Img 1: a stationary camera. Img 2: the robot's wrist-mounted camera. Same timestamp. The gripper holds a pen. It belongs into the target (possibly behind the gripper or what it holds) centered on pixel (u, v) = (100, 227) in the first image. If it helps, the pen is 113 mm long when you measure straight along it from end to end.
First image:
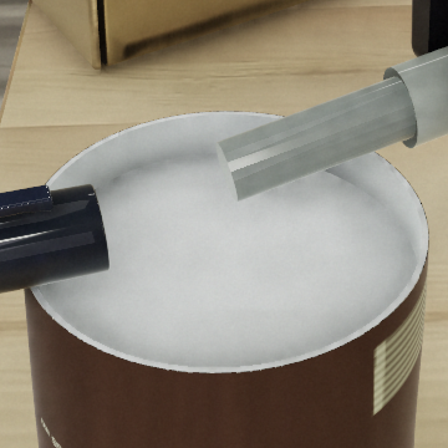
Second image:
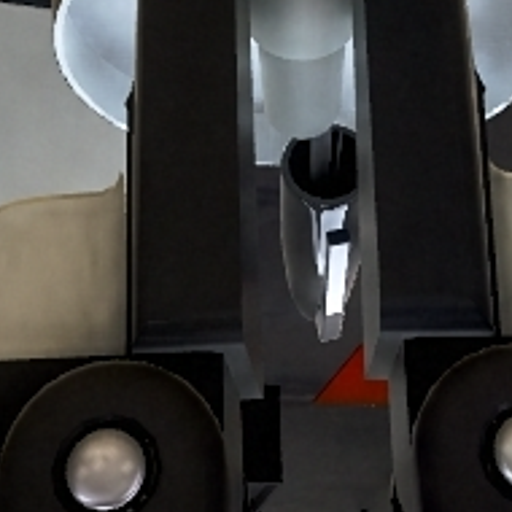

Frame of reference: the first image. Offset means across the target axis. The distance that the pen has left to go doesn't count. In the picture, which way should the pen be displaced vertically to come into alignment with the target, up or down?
Down

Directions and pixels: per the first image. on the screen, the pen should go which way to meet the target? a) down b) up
a

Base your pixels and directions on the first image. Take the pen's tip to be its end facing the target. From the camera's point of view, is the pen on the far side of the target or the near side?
The far side

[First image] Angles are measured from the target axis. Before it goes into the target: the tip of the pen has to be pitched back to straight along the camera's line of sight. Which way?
Toward the lens

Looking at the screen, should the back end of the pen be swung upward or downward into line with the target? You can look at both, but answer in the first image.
downward

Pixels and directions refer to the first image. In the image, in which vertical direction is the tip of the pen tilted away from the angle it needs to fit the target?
Down

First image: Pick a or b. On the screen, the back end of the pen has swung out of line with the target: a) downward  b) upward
b
